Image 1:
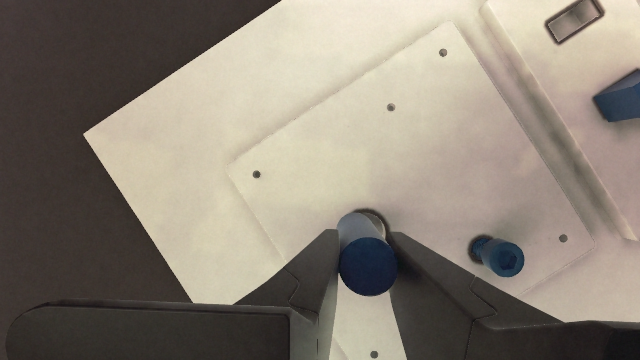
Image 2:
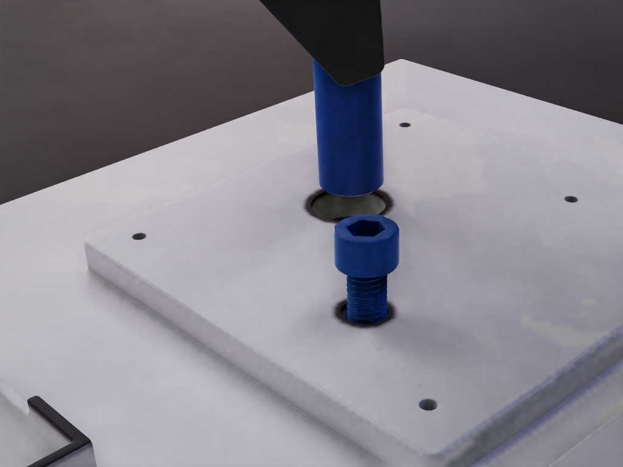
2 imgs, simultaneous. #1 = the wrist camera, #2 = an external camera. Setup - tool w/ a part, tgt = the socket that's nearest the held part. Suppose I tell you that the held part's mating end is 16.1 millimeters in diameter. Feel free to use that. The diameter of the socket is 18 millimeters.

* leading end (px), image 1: (355, 231)
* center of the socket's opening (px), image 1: (364, 234)
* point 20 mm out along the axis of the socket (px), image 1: (370, 245)
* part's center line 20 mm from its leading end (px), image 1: (359, 242)
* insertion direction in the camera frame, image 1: [0.02, -0.03, 1.00]
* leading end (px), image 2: (351, 183)
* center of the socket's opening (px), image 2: (348, 203)
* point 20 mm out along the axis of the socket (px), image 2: (345, 127)
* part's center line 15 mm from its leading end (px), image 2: (349, 126)
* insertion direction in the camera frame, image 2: [0.05, 0.88, 0.47]
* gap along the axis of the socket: 3.3 mm
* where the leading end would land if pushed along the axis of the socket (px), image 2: (351, 195)
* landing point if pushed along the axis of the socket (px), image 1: (354, 230)
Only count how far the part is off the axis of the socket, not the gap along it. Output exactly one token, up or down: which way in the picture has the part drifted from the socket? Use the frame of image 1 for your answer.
up
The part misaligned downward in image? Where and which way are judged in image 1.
No
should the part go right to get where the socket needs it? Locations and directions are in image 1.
yes
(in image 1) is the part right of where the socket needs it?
no
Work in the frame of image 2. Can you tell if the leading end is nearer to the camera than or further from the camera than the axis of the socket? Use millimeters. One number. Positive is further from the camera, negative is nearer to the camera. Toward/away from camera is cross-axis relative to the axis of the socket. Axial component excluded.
4.2
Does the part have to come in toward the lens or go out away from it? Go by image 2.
in
